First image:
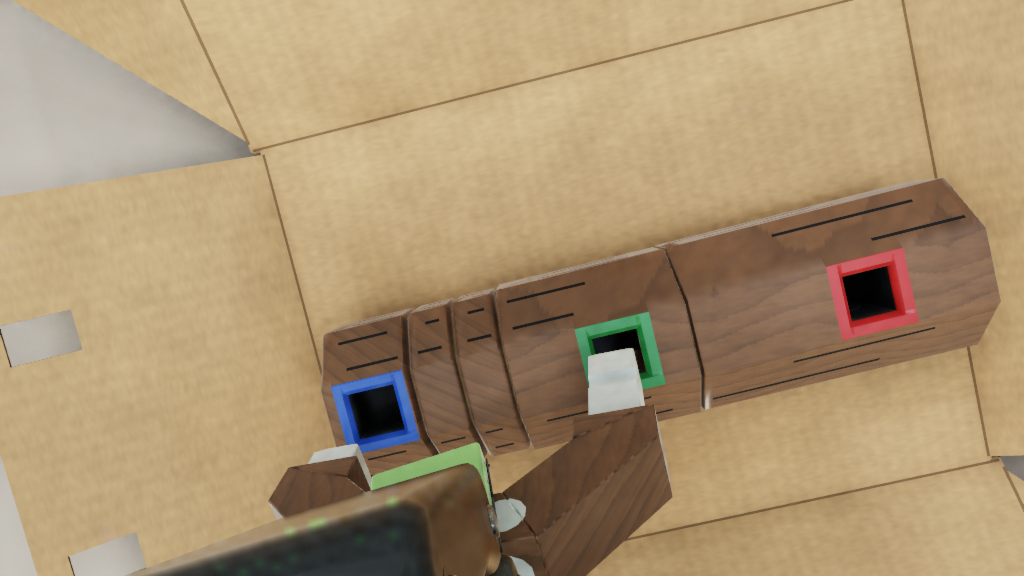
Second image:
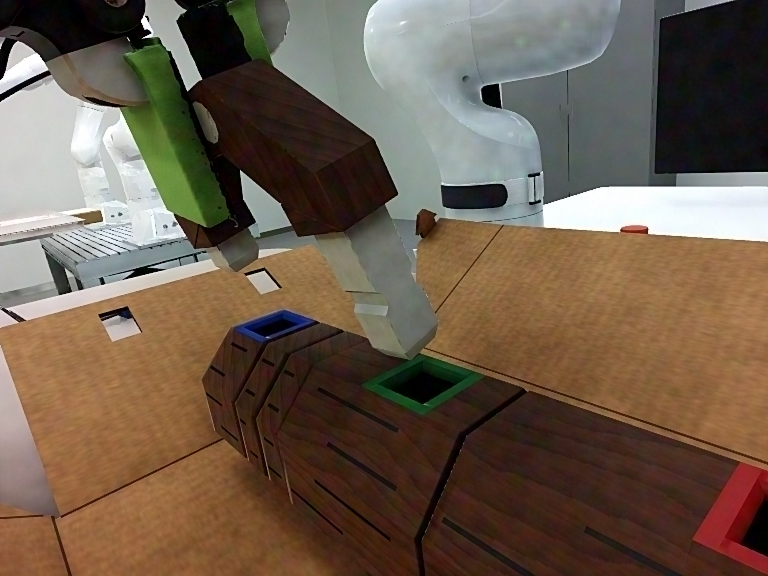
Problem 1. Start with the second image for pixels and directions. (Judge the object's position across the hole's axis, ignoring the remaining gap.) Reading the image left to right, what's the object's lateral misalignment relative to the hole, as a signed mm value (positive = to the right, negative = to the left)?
-1.7 mm
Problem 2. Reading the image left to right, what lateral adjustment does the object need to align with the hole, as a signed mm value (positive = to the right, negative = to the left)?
+1.7 mm
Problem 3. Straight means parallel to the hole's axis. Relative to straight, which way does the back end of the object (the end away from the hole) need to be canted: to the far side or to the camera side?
Far side
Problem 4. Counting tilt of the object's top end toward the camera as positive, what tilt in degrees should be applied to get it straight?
-5°
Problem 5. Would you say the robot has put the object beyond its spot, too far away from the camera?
Yes
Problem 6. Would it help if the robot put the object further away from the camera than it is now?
No
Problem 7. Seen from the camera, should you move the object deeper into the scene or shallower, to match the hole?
Shallower
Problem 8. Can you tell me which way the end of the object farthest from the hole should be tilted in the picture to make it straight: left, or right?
Right
